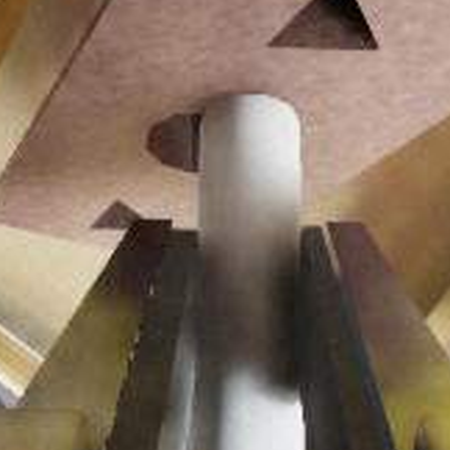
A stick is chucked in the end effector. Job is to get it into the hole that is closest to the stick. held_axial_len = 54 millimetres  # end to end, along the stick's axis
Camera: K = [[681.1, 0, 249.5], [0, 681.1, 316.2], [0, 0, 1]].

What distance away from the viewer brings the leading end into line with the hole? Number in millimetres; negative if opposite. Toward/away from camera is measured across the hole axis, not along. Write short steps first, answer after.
Leading end at [249, 123], hole at [201, 145]
Gap along the axis ≈ 0.7 mm
Pushed straight in, it lands at [249, 118]
Its miss has a component of 27.3 px toward the viewer
Scale that way ≈ 4.4 px/mm
Offset = 27.3 / 4.4 = 6.2 mm
So: 6.2
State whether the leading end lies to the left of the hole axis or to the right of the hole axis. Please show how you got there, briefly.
Leading end at [249, 123], hole at [201, 145]
Gap along the axis ≈ 0.7 mm
Pushed straight in, it lands at [249, 118]
Its miss has a component of 47.9 px to the right
Scale that way ≈ 7.78 px/mm
Offset = 47.9 / 7.78 = 6.2 mm
So: right
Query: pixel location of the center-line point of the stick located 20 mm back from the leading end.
[247, 274]
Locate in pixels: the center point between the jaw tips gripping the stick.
[247, 286]
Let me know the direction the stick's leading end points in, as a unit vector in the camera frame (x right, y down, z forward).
[0.01, -0.96, 0.29]
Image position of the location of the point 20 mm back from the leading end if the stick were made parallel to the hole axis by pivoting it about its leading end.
[251, 273]
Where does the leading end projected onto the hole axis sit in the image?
[201, 150]
